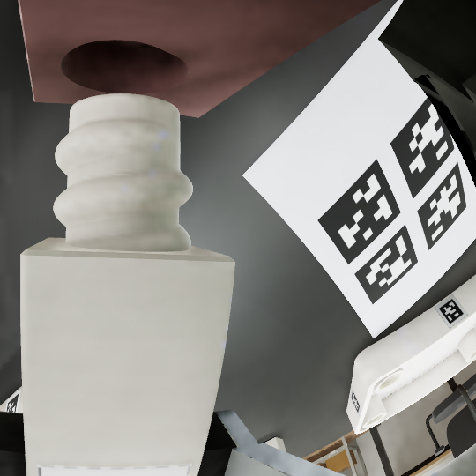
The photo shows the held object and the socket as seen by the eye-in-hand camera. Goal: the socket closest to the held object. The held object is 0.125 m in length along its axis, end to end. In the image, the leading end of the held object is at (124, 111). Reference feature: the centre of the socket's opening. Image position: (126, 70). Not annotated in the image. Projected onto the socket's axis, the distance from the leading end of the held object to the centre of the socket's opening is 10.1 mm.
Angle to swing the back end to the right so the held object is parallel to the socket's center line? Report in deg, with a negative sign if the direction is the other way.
-1
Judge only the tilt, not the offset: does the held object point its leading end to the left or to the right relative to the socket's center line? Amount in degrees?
left, 1 deg
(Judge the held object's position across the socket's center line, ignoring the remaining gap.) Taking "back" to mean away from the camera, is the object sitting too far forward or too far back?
too far forward
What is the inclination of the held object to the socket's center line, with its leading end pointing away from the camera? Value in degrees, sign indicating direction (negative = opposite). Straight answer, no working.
-1
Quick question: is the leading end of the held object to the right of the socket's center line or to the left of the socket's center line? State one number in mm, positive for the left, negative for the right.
0.2
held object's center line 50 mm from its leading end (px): (114, 370)
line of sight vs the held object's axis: 72 deg
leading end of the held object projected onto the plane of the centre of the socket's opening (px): (125, 64)
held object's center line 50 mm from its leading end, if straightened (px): (111, 372)
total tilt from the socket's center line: 1 deg
